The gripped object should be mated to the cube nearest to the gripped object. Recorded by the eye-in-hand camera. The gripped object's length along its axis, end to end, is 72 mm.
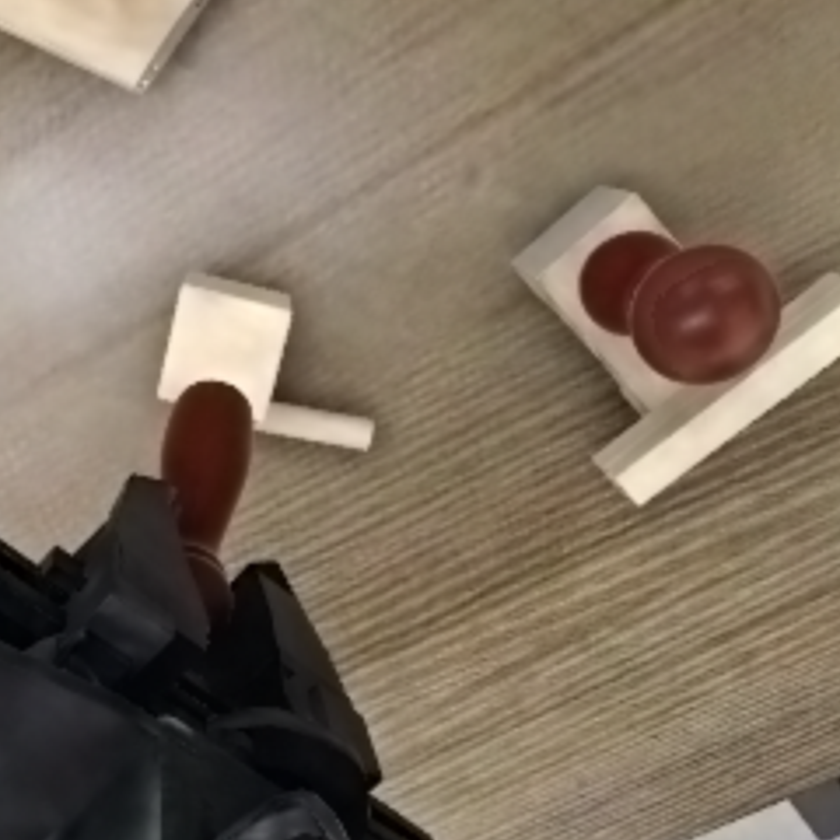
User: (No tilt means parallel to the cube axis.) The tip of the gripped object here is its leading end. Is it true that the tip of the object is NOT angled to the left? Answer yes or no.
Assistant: yes
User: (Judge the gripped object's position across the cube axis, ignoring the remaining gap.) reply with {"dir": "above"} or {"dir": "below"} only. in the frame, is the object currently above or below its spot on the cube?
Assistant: {"dir": "below"}
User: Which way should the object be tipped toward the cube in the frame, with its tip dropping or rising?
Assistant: dropping
